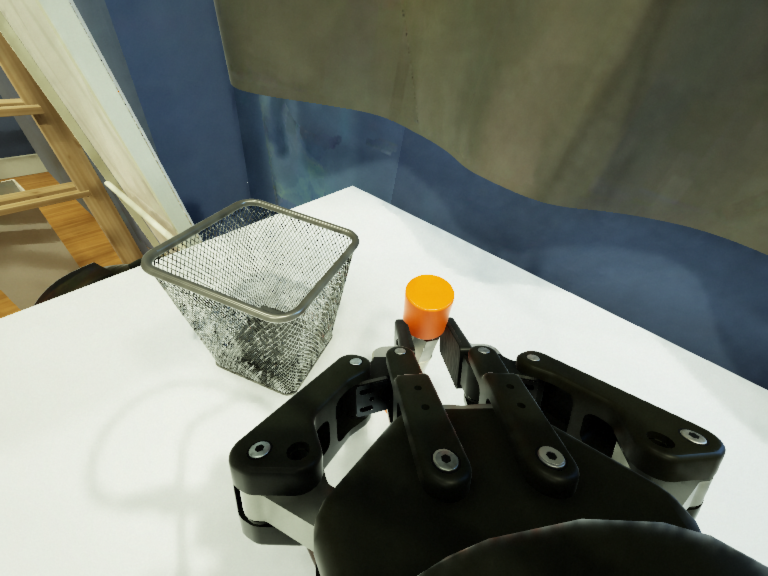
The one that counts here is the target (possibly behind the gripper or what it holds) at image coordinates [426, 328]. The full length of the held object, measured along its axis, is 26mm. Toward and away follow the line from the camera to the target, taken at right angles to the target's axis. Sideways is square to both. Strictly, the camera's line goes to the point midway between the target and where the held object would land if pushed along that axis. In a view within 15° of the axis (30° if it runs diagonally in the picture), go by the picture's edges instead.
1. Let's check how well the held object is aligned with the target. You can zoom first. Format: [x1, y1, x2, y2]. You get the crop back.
[370, 270, 470, 370]
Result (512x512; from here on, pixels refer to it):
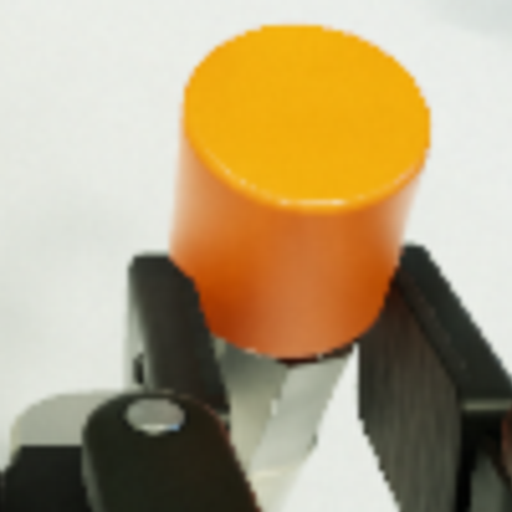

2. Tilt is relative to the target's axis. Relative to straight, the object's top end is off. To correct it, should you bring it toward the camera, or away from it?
away

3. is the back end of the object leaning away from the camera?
no

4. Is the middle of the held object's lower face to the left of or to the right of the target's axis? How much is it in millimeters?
2.3 mm left

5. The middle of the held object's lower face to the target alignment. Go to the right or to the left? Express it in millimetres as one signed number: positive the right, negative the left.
2.3
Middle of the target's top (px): x=288, y=297
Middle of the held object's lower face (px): x=278, y=266
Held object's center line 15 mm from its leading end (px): x=293, y=181
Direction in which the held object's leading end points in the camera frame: [0.00, 0.66, 0.75]
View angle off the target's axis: 43°
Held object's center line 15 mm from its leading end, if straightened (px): x=313, y=172
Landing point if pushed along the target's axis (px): x=267, y=294
